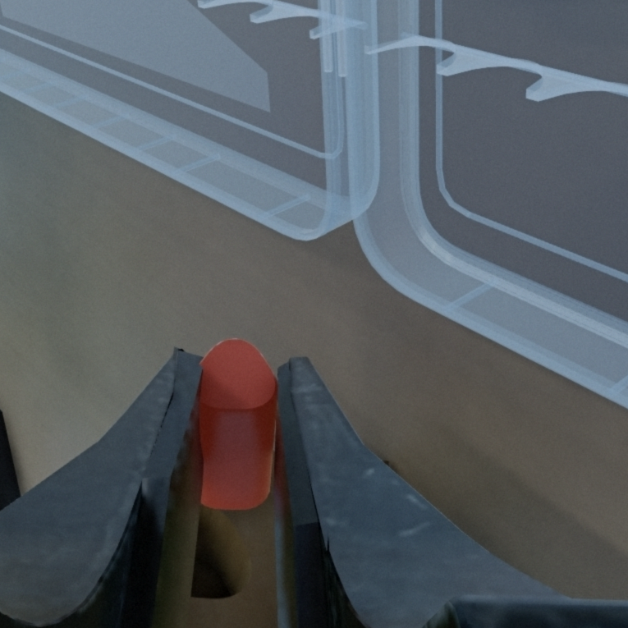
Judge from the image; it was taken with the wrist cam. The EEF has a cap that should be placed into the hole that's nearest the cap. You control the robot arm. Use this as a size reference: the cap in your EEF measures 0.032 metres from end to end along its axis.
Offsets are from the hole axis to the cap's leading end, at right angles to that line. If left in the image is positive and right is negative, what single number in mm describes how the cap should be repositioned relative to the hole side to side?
+2 mm
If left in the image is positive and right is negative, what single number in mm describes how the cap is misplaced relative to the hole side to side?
-2 mm
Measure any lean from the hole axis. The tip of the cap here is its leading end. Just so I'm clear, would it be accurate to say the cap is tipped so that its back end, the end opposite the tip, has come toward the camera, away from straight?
Yes
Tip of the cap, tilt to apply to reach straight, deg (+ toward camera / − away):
8°
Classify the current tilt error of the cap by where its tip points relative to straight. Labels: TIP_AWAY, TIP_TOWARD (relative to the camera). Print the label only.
TIP_AWAY
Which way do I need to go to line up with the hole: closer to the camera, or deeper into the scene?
Closer to the camera.
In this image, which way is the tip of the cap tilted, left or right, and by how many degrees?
Right, 5 degrees
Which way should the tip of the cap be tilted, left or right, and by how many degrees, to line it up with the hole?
Left, 5 degrees
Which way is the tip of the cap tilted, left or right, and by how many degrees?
Right, 5 degrees
